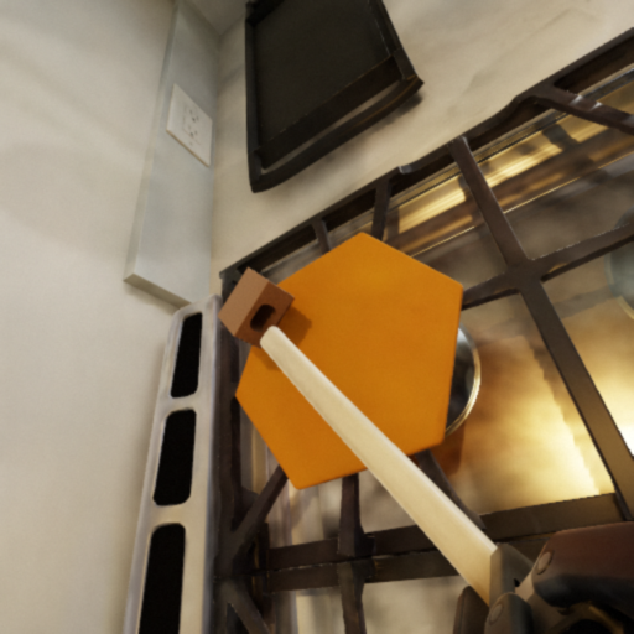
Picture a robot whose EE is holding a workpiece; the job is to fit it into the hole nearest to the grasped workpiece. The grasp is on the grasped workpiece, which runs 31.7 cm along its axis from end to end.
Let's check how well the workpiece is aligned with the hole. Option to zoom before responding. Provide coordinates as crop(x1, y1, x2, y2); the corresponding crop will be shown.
crop(200, 280, 330, 410)
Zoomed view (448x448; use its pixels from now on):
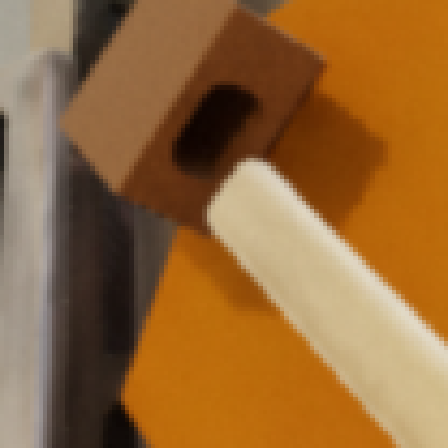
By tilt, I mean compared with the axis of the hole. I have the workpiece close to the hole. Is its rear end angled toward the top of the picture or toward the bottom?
Bottom
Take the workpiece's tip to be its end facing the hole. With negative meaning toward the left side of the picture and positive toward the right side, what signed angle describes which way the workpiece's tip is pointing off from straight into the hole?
-7°
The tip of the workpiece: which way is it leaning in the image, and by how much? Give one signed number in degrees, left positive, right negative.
7°
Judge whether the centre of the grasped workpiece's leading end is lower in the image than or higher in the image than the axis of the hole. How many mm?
lower, 3.3 mm
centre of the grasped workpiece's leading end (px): (232, 188)
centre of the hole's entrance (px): (218, 133)
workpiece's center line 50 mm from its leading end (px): (384, 347)
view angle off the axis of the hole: 28 degrees
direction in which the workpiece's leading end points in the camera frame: [-0.55, -0.46, 0.69]
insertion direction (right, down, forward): [-0.46, -0.31, 0.83]
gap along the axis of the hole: 19.9 mm
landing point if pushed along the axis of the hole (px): (196, 152)
